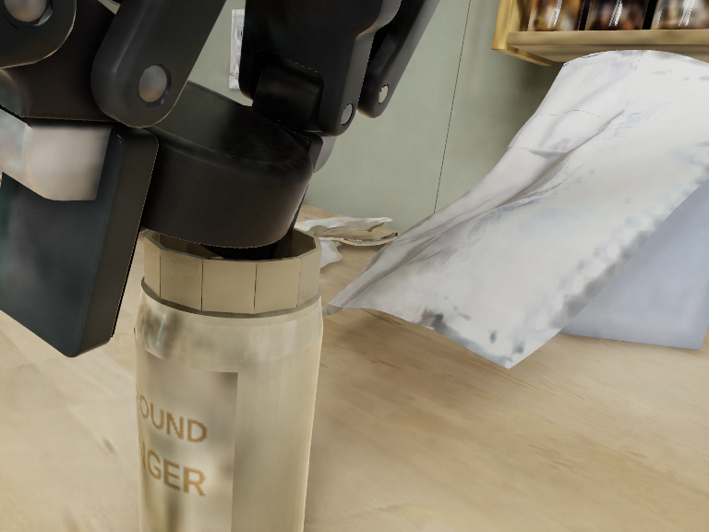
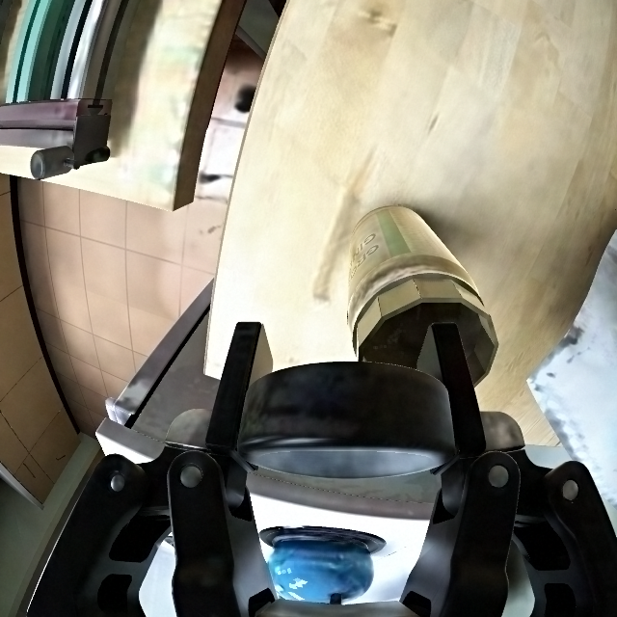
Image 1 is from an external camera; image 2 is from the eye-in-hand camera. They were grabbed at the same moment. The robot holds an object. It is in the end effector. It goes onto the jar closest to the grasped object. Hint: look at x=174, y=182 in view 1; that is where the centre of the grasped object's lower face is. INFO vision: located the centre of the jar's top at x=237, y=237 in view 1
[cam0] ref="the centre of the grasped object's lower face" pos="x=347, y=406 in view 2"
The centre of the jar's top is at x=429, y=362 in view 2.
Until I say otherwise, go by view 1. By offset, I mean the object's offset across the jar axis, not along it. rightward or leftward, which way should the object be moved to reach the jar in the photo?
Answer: rightward
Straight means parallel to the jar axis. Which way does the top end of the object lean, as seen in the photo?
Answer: Right
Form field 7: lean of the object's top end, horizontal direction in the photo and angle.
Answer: Right, 16°
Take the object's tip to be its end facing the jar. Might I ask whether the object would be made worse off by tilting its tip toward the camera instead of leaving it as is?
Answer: No
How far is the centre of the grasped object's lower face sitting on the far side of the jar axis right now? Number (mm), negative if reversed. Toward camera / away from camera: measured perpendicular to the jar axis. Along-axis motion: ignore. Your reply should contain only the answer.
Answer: -19.3
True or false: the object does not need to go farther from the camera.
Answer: False
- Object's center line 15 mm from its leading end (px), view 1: x=198, y=112
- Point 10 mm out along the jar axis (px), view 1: x=239, y=197
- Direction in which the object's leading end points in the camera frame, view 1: [-0.42, 0.83, 0.37]
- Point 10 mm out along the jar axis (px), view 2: x=437, y=387
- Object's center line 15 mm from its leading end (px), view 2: x=345, y=466
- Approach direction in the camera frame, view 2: [0.11, -0.50, 0.86]
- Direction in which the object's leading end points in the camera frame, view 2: [0.07, -0.77, 0.63]
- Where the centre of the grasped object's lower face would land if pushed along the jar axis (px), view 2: x=347, y=364
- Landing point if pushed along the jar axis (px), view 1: x=174, y=257
